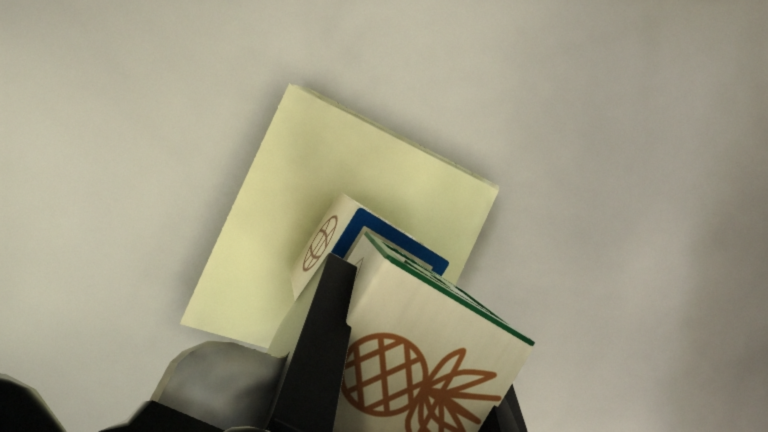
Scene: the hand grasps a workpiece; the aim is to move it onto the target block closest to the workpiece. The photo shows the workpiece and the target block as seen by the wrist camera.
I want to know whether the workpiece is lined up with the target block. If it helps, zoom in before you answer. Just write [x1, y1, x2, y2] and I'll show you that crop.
[250, 142, 540, 432]
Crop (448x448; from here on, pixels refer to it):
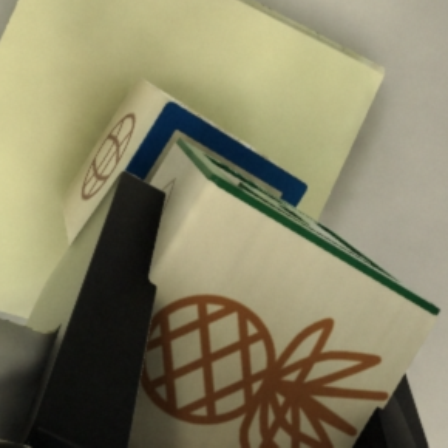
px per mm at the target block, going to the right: 5.9
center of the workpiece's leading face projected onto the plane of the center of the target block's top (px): (191, 243)
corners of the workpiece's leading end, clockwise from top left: (177, 136), (340, 234), (239, 399), (69, 311)
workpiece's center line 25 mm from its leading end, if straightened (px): (273, 368)
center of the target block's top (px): (196, 220)

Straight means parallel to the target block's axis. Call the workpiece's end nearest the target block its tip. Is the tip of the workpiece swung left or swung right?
It's swung right.

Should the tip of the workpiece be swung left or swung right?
It should be swung left.
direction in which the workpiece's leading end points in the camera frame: [-0.16, -0.09, 0.98]
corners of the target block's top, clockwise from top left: (169, 98), (311, 184), (220, 330), (69, 259)

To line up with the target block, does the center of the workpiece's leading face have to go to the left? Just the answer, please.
no

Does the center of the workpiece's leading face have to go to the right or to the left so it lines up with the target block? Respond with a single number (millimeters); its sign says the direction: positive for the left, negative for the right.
-0.9

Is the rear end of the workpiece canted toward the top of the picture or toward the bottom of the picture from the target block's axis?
up

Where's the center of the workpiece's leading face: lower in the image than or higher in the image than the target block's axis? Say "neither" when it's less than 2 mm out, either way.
lower
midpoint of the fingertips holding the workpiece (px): (218, 297)
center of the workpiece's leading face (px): (209, 271)
